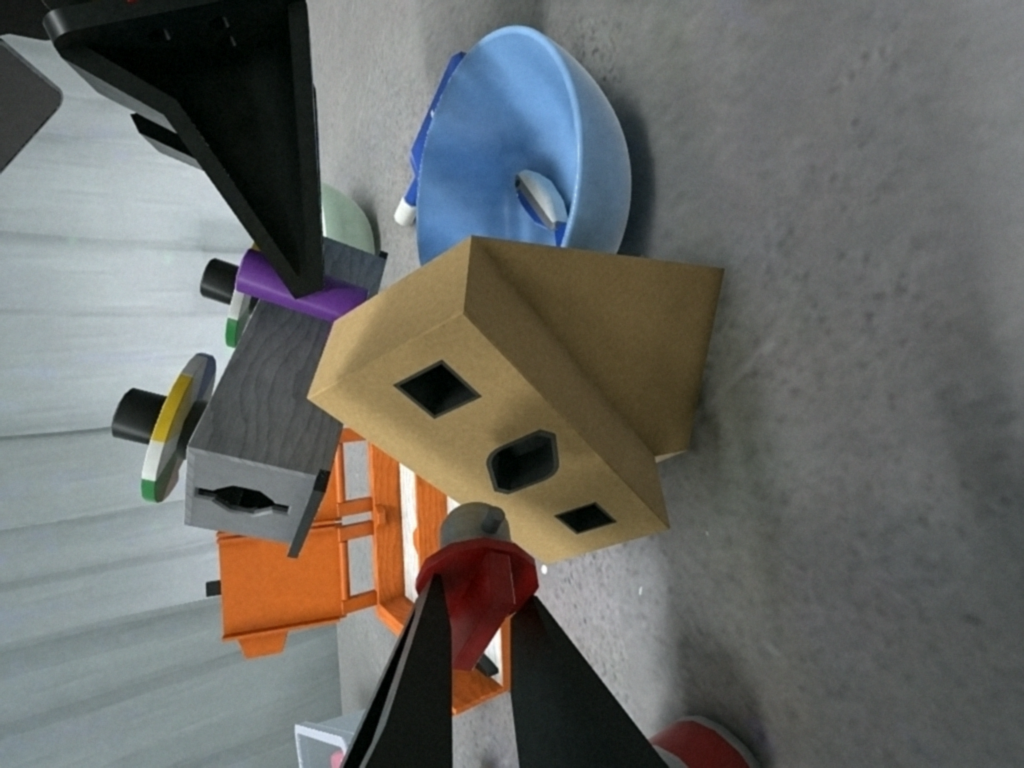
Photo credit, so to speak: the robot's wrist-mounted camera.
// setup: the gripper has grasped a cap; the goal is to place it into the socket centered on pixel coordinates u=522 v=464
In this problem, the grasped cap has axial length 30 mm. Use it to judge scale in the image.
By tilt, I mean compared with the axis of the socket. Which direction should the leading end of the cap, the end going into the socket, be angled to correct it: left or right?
right
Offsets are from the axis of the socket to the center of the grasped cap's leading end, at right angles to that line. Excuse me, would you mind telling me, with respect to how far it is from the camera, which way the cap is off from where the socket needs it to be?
Too near the camera
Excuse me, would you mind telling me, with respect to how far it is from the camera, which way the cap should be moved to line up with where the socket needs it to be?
Farther from the camera
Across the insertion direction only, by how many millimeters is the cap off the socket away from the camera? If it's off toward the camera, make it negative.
-7.7 mm
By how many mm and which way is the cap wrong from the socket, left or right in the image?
12.5 mm left
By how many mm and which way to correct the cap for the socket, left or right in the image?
12.5 mm right
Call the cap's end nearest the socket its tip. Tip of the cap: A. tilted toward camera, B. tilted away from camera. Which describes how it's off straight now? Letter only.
B
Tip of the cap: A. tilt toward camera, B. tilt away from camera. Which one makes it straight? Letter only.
A
